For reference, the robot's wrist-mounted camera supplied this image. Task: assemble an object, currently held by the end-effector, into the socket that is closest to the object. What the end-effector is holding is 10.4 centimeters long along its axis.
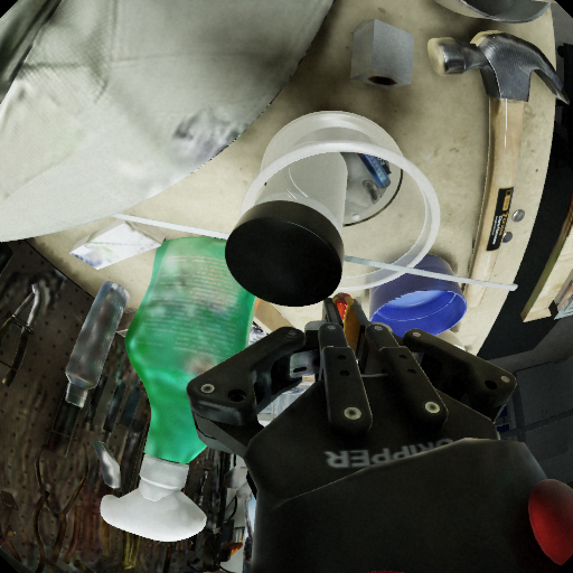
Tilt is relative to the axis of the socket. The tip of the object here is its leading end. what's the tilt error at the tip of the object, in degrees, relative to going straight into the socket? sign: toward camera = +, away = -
+8°
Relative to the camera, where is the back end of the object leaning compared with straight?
Away from the camera
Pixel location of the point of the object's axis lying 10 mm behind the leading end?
[341, 310]
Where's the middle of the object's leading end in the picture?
[343, 297]
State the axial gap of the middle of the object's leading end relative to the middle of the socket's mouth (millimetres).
121.0 mm
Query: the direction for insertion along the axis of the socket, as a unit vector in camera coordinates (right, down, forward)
[0.09, -0.89, -0.45]
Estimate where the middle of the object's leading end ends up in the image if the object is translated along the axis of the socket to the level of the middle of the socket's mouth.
[378, 78]
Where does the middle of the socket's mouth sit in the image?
[382, 80]
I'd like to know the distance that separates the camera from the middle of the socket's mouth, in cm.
15.1 cm
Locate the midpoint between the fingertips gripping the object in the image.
[338, 312]
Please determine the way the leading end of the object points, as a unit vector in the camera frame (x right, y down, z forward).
[0.04, -0.82, -0.57]
